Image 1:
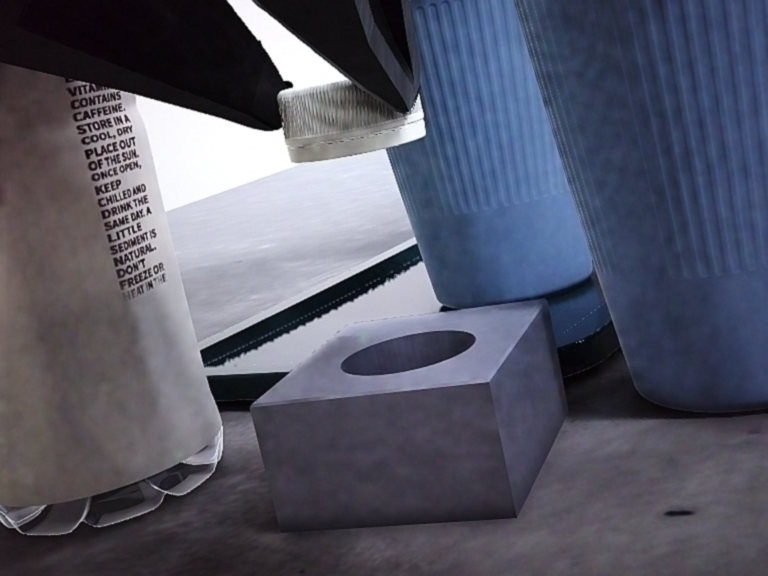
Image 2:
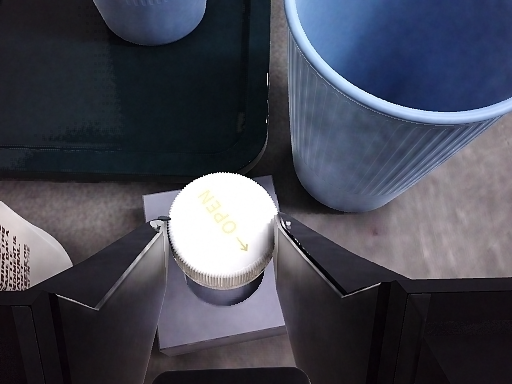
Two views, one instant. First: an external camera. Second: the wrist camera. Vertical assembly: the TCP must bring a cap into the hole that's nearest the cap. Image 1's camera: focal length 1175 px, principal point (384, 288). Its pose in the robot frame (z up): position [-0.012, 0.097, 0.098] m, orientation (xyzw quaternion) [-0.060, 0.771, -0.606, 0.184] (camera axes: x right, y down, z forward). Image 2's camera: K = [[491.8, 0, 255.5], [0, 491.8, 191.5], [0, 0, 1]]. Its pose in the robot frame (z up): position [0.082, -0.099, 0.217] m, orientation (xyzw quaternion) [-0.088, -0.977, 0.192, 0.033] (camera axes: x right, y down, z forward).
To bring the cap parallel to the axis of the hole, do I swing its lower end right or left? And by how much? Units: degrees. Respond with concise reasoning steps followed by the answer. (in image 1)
Lower end at (358, 148)
10 mm back along its center line: (349, 102)
If it were straight, that would be at (348, 102)
The difference has a component of 0.9 px right
At about 4.66 px/mm, that's 0.9 / 4.66 = 0.2 mm
Its tail end leans asin(0.2 / 10) = 1° that way, so its lower end points left
So: right, 1°

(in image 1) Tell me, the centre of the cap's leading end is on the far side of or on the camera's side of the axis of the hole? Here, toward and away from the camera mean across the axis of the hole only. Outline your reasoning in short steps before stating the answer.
Image 1: lower end at (358, 148), hole at (407, 352)
Image 2: lower end at (223, 238), hole at (224, 264)
Let g be the gap along the axis, d the offset away from image 1's camera, and s the offset to the right in image 1
s ≈ -1.0 mm
In image 1 it looks 45.3 mm out along the axis: 0.97 g + 0.25 d = 45.3
In image 2 it looks 7.4 mm out along the axis: 0.24 g + 0.89 d + 0.39 s = 7.4
Solving: g = 47.8 mm, d = -4.1 mm
So: camera's side
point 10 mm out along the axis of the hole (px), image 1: (398, 310)
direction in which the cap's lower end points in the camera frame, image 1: [0.19, 0.96, 0.21]
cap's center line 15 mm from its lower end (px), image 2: (223, 222)
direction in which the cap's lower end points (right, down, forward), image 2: [-0.05, 0.38, 0.92]
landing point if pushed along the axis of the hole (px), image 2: (227, 275)
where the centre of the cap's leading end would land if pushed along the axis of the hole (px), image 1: (404, 357)
